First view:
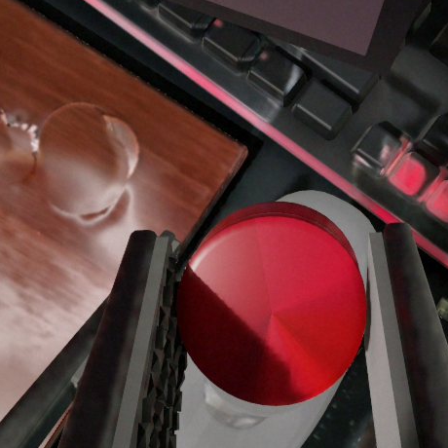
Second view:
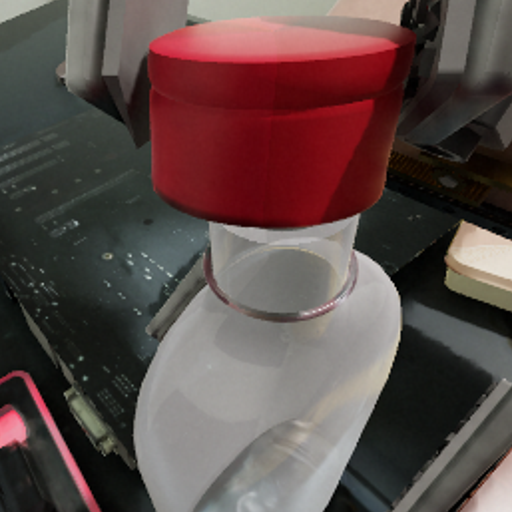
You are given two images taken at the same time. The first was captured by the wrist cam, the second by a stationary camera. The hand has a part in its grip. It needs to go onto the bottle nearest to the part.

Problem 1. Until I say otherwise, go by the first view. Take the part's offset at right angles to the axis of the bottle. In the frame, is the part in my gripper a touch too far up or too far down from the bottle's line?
up

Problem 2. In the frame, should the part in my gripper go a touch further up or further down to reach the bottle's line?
down

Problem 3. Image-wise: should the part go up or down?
Down

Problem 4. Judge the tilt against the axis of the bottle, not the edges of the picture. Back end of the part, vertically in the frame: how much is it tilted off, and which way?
14°, down

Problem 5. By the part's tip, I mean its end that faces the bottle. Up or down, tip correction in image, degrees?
Down 14°

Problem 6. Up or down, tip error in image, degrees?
Up 14°

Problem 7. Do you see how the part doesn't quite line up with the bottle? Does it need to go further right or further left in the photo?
It needs to go further left.

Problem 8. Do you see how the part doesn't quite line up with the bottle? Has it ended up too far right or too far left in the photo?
It's ended up too far right.

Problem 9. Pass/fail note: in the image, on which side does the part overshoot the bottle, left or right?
Right
